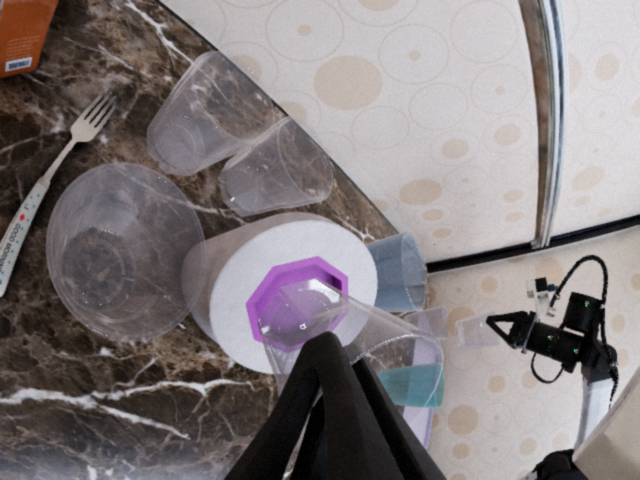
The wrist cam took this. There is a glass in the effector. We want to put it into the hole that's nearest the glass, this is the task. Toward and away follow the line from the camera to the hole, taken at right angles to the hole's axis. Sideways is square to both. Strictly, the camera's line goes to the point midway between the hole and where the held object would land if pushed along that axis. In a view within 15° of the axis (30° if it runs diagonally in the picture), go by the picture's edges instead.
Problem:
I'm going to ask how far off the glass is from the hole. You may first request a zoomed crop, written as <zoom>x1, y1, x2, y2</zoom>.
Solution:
<zoom>220, 220, 380, 380</zoom>
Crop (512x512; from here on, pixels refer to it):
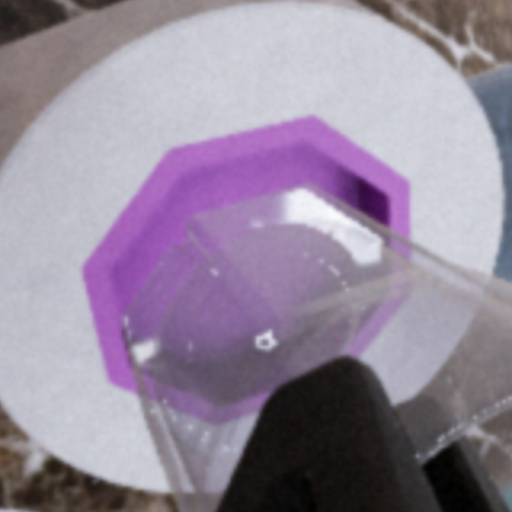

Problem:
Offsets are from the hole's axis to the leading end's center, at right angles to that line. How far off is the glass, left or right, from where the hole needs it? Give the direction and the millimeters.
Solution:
3.8 mm left

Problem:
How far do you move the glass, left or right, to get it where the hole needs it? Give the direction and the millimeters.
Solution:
3.8 mm right

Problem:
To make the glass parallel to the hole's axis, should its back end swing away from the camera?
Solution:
Yes

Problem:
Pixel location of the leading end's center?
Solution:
(265, 323)

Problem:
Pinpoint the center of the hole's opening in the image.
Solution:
(260, 283)

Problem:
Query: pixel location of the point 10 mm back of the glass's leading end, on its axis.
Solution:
(284, 345)

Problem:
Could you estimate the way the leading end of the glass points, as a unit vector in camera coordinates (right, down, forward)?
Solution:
[-0.44, -0.24, 0.87]

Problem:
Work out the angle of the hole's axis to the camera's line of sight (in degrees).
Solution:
38

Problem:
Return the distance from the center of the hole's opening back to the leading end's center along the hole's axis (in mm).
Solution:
12.4

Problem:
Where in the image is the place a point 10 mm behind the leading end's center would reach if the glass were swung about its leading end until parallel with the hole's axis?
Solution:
(282, 349)

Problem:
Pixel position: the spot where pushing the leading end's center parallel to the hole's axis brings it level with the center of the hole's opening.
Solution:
(247, 293)
